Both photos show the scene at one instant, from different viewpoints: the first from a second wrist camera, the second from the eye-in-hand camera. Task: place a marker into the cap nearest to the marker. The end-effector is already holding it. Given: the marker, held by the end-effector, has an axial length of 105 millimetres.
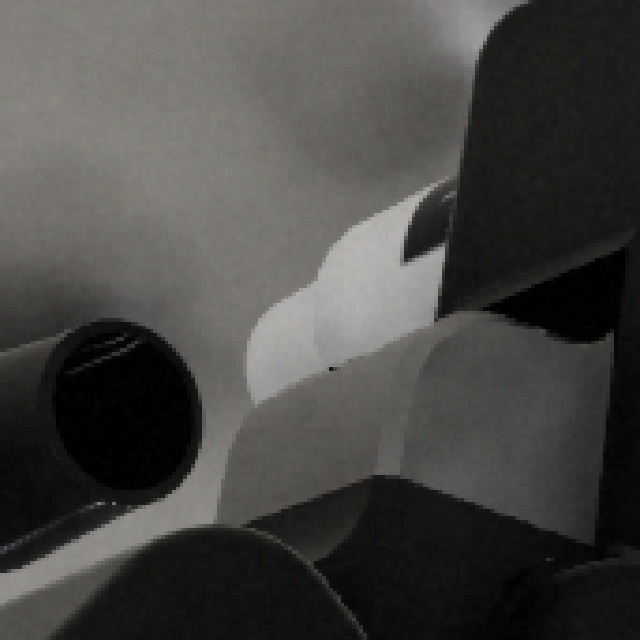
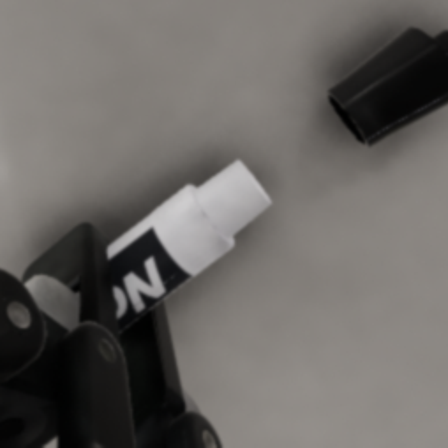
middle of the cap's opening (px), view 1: (125, 410)
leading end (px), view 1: (315, 375)
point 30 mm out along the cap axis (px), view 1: (351, 318)
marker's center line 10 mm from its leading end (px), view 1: (392, 340)
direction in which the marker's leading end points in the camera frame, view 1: [-0.65, 0.31, 0.70]
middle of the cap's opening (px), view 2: (346, 119)
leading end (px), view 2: (254, 181)
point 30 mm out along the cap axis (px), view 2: (234, 193)
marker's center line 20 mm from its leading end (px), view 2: (184, 235)
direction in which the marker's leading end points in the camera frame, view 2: [0.78, -0.62, -0.11]
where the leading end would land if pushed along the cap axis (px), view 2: (348, 119)
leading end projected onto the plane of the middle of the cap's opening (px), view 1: (133, 445)
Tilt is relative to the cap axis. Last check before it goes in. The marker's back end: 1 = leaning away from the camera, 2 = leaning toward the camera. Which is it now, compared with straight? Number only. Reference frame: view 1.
2
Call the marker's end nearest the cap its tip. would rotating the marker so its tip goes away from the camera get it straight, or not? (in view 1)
no
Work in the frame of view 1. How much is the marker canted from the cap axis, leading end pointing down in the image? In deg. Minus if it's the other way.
2
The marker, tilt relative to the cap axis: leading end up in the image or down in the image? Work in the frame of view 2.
up
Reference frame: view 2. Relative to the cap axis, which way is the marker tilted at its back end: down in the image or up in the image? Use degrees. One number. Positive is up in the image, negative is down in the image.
-4
